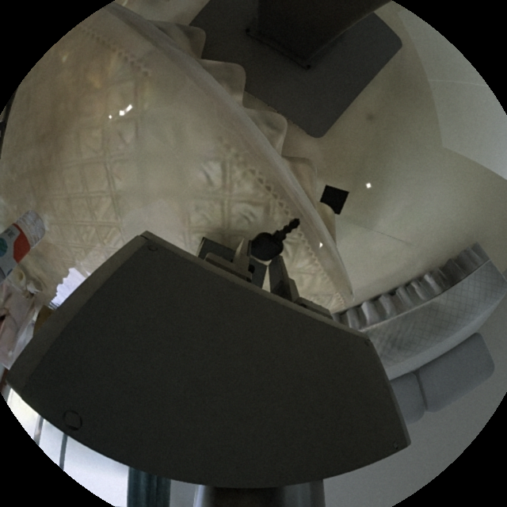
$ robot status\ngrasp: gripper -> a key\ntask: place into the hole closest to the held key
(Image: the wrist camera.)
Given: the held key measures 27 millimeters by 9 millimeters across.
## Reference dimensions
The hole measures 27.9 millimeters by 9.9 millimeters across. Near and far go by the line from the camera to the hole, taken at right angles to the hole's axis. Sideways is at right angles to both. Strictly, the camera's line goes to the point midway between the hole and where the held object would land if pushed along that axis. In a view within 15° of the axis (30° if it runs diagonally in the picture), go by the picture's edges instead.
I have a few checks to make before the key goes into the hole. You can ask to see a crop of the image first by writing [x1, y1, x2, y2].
[210, 200, 320, 310]
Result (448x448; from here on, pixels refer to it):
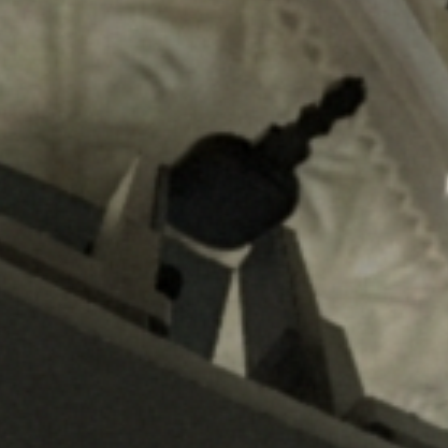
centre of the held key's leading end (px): (185, 225)
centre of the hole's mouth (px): (134, 269)
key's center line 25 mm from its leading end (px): (239, 182)
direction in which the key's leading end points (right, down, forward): [-0.45, 0.37, 0.81]
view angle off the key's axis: 36°
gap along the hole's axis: 19.8 mm
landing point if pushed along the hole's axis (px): (151, 246)

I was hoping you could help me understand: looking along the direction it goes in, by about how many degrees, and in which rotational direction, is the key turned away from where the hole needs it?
7° clockwise

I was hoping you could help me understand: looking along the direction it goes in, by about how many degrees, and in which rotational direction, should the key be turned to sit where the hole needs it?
7° counterclockwise

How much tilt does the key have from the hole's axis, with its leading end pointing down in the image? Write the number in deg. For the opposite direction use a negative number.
4

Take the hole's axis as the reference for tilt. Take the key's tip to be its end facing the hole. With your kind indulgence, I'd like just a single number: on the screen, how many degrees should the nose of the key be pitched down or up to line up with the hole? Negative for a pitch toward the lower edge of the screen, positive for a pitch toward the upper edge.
+4°

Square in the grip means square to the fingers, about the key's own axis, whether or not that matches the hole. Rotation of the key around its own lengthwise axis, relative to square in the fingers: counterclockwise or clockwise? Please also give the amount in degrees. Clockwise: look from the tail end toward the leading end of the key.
clockwise, 1°

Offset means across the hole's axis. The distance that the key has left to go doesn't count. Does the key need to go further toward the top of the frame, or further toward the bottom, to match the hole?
Further toward the bottom

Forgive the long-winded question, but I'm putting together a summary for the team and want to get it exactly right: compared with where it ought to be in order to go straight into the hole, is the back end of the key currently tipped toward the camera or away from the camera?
Away

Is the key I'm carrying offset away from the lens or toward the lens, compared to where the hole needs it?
It's offset away from the lens.
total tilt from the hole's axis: 6°
